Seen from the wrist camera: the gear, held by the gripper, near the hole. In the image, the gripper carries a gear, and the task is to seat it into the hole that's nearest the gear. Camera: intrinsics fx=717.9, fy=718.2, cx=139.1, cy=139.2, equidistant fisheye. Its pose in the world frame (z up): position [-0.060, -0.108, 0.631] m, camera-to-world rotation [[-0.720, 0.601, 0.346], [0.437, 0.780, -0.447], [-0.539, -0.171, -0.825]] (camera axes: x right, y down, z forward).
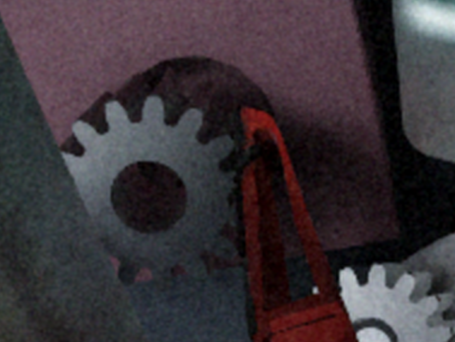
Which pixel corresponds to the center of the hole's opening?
(191, 146)
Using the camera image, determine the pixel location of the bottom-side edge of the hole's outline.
(190, 236)
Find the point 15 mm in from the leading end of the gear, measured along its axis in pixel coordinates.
(157, 180)
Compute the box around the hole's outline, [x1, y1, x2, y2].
[104, 56, 280, 236]
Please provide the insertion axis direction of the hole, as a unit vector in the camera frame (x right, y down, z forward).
[0.28, -0.06, 0.96]
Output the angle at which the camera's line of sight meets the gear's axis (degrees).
20
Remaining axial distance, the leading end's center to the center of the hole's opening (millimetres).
Can't tell exactly when looking along the axis: probably 5 to 24 mm. A look from the side would help.
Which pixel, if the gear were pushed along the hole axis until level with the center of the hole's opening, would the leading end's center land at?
(175, 155)
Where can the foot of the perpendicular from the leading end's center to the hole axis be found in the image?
(184, 149)
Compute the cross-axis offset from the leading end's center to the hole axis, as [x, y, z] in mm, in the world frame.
[-4.4, 0.4, -0.6]
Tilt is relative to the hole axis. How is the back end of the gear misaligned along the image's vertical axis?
Tilted down
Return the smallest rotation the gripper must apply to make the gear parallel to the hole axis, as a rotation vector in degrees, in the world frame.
[14, -4, 3]
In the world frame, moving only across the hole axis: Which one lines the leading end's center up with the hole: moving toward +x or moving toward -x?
-x
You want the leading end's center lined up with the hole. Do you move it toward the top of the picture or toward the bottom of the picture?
up
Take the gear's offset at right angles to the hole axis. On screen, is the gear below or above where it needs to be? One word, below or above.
below
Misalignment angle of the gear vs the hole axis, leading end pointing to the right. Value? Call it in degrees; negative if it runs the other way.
-5
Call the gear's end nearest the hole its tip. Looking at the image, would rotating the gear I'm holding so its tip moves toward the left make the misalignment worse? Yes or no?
Yes
